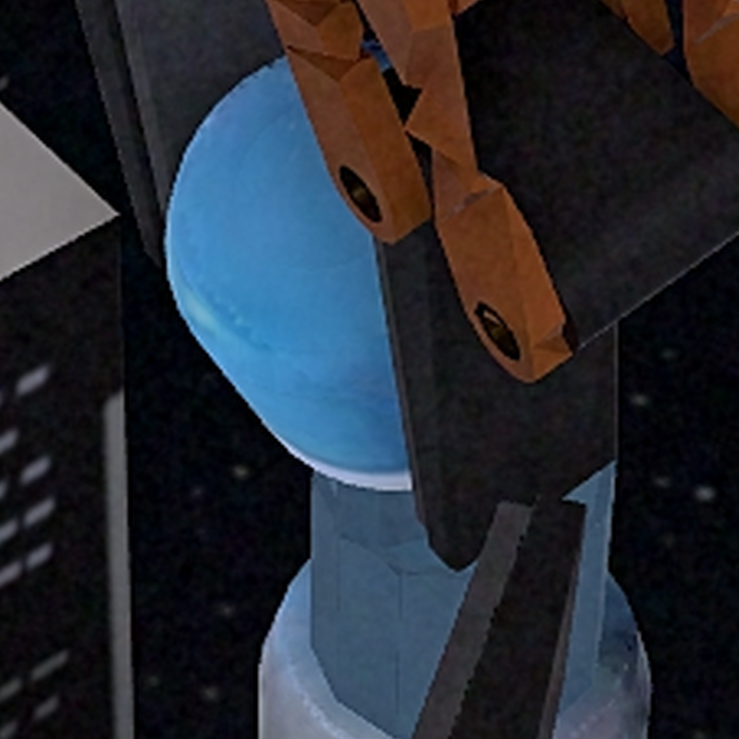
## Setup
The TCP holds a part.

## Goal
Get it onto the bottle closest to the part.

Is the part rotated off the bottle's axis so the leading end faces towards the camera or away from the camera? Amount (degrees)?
away, 20 degrees
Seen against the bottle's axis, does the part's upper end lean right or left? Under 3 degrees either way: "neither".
left
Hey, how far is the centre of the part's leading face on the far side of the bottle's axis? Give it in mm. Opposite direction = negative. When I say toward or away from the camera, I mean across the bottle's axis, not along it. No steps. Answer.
-6.7
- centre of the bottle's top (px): (464, 465)
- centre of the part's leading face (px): (418, 315)
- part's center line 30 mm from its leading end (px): (332, 194)
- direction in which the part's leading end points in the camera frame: [0.30, 0.39, 0.87]
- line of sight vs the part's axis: 29 degrees
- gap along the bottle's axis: 30.6 mm
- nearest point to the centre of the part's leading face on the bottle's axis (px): (474, 270)
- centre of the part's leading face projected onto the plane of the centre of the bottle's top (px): (411, 510)
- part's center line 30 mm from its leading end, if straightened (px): (426, 106)
